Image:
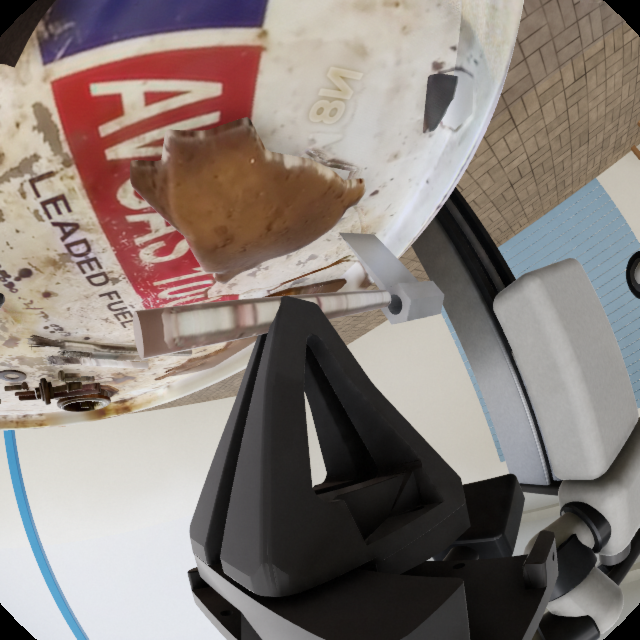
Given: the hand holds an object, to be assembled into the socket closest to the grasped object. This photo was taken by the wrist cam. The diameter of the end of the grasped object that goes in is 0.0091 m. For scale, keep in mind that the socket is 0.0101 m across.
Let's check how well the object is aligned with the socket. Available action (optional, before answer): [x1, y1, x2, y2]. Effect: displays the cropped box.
[320, 240, 430, 350]
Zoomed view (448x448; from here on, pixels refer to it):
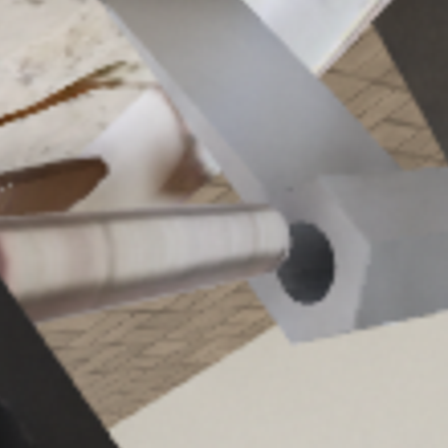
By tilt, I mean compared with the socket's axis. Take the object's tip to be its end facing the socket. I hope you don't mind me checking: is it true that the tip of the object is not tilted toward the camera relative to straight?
Yes
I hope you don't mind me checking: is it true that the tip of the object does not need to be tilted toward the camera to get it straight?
No
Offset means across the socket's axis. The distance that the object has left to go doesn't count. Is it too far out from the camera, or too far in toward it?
Too far out from the camera, 2.0 mm.
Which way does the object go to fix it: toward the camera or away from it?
Toward the camera, 2.0 mm.
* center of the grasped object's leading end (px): [261, 238]
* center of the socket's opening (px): [304, 263]
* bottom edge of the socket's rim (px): [309, 305]
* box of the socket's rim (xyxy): [274, 221, 335, 304]
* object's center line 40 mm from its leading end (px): [33, 269]
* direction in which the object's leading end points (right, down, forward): [0.69, -0.13, 0.71]
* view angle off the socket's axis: 44 deg
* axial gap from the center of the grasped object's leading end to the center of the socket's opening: 0.45 cm
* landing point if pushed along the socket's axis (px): [288, 234]
